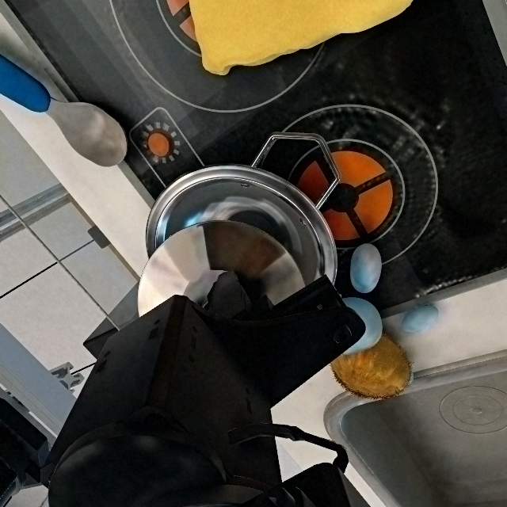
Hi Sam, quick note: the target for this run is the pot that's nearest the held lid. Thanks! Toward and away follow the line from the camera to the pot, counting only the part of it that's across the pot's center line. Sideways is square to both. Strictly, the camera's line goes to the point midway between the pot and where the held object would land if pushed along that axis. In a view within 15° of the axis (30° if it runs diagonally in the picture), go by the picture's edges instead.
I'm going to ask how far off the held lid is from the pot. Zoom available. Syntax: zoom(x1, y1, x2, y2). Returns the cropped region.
zoom(90, 100, 400, 410)
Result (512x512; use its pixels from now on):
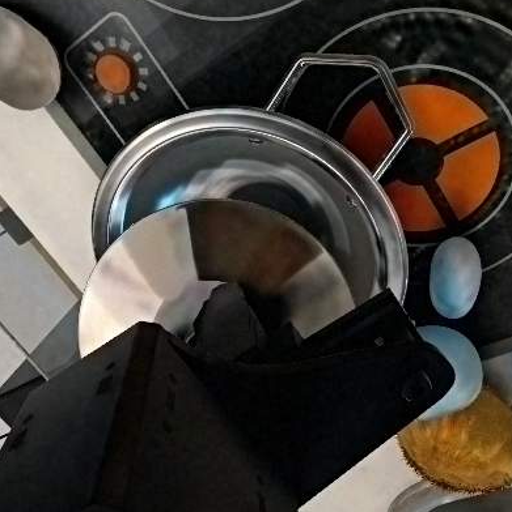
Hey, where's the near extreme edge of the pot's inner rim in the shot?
(302, 150)
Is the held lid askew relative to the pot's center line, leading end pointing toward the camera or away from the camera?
away
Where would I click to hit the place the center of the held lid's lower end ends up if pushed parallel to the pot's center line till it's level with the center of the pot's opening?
(240, 295)
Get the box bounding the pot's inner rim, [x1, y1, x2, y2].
[112, 132, 383, 375]
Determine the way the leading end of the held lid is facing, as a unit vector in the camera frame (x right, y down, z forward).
[0.06, -0.14, 0.99]
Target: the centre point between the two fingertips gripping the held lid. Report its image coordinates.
(211, 340)
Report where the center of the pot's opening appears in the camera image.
(242, 266)
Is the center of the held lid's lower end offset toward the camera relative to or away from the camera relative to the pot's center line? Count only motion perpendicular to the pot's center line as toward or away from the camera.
away
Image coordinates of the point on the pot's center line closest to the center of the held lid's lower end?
(218, 309)
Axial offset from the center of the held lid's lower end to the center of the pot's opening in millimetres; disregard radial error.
24 mm
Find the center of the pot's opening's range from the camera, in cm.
19.8 cm
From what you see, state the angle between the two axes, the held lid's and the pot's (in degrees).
23°
